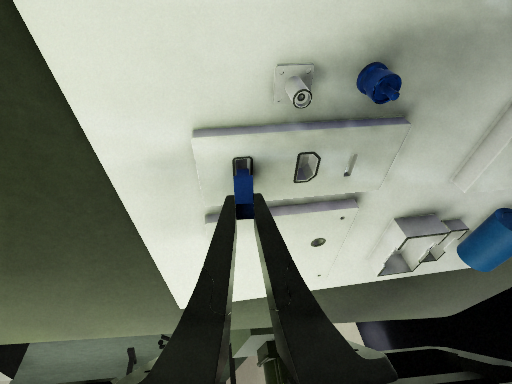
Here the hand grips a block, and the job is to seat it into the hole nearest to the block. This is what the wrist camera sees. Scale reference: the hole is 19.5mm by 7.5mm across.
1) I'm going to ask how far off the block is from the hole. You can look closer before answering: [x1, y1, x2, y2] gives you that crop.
[190, 150, 290, 250]
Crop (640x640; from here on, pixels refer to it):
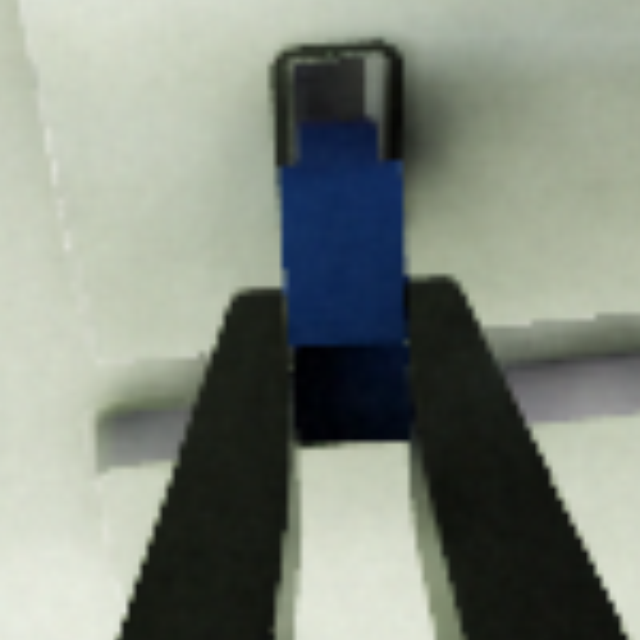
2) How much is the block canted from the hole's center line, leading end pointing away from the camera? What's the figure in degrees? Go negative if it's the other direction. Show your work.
Leading end at (339, 209)
20 mm back along its center line: (347, 347)
If it were straight, that would be at (367, 379)
The difference has a component of 31.2 px toward the camera
At about 8.59 px/mm, that's 31.2 / 8.59 = 3.6 mm
Its back end leans asin(3.6 / 20) = 10° that way, so its leading end points away from the camera
Final answer: 10
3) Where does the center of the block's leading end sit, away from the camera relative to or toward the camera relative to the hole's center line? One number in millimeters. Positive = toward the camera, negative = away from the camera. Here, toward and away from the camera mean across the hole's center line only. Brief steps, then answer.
Leading end at (339, 209), hole at (339, 150)
Gap along the axis ≈ 3.7 mm
Pushed straight in, it lands at (335, 181)
Its miss has a component of 29.7 px away from the camera
Scale that way ≈ 8.57 px/mm
Offset = 29.7 / 8.57 = 3.5 mm
Final answer: -3.5
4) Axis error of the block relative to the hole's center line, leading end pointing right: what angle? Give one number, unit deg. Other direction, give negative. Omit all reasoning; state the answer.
3
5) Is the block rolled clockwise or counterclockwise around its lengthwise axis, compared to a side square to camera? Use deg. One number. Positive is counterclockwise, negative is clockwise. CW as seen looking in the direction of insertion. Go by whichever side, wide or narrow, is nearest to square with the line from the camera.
-1
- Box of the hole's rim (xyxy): [291, 57, 382, 236]
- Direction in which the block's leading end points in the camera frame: [-0.07, -0.56, 0.82]
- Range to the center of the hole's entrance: 13.7 cm
